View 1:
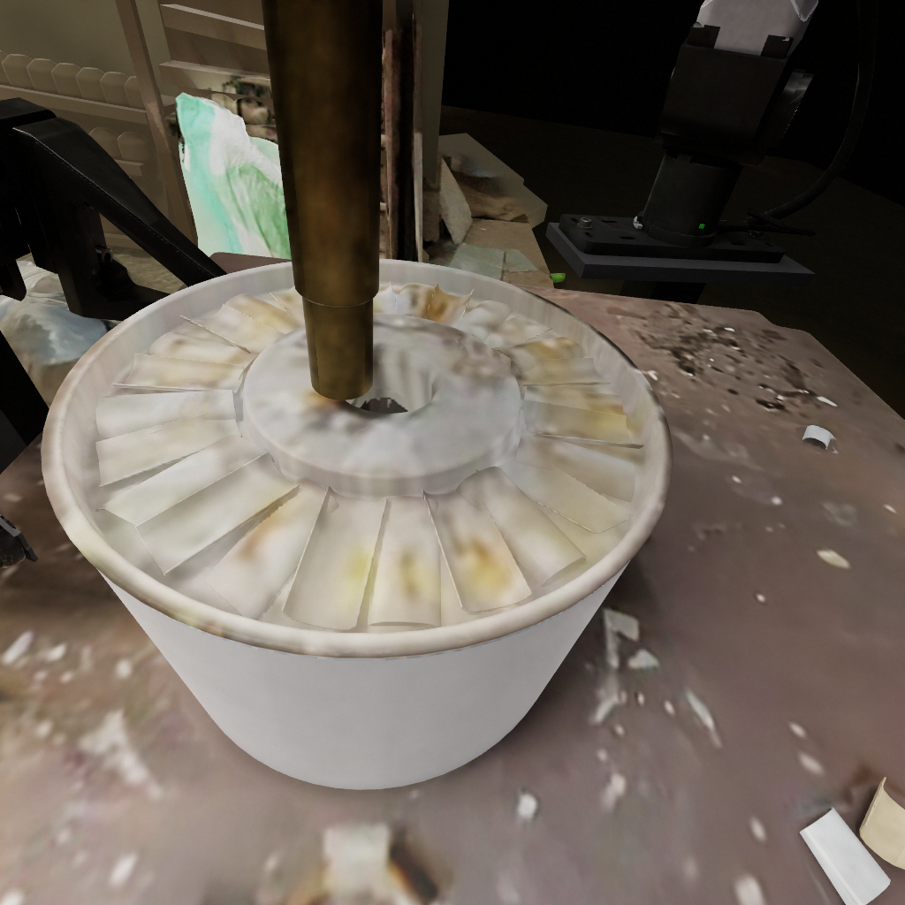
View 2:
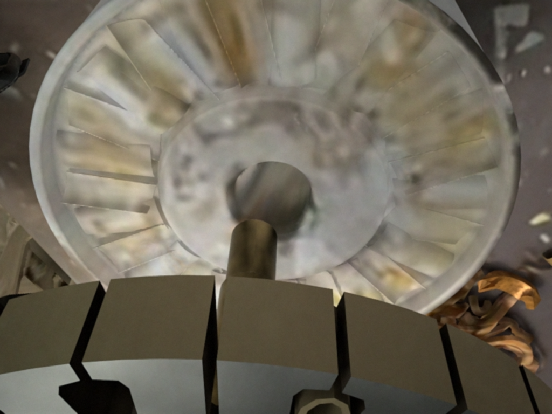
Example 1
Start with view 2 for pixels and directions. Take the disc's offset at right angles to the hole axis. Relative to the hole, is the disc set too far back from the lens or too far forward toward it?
Too far back from the lens, 11.4 mm.
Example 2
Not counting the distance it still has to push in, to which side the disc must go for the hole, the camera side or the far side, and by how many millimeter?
To the camera side, 11.4 mm.
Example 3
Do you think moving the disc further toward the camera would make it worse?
No
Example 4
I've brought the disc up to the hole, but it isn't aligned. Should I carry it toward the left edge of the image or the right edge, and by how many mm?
The right edge, 4.1 mm
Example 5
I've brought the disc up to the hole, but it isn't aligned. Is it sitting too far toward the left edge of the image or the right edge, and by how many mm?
The left edge, 4.1 mm
